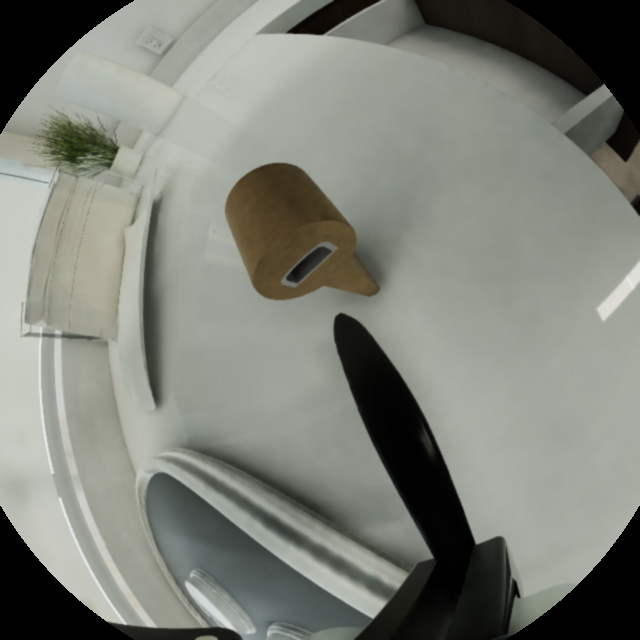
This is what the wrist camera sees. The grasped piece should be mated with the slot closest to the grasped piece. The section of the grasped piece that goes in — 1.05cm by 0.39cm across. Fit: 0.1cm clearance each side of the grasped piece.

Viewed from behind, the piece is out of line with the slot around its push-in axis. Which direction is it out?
Clockwise
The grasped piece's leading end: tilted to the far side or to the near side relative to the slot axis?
far side
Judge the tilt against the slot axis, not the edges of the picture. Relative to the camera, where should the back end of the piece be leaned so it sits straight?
Away from the camera
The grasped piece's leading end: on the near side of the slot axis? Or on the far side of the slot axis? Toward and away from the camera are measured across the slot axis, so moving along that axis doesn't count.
far side
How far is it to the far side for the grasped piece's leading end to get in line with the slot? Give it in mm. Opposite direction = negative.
-8.1
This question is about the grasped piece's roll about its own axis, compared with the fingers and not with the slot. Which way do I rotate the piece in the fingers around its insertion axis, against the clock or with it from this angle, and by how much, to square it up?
Against the clock, 13°
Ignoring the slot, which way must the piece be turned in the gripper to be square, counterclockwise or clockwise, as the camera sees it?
It must be turned counterclockwise in the gripper.
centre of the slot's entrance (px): (307, 265)
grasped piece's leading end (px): (338, 314)
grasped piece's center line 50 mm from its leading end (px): (434, 497)
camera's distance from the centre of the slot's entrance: 6.1 cm
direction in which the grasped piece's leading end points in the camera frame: [-0.42, -0.82, 0.38]
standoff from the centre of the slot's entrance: 11.8 mm
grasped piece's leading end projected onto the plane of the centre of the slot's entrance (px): (317, 278)
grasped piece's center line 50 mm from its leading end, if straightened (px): (437, 493)
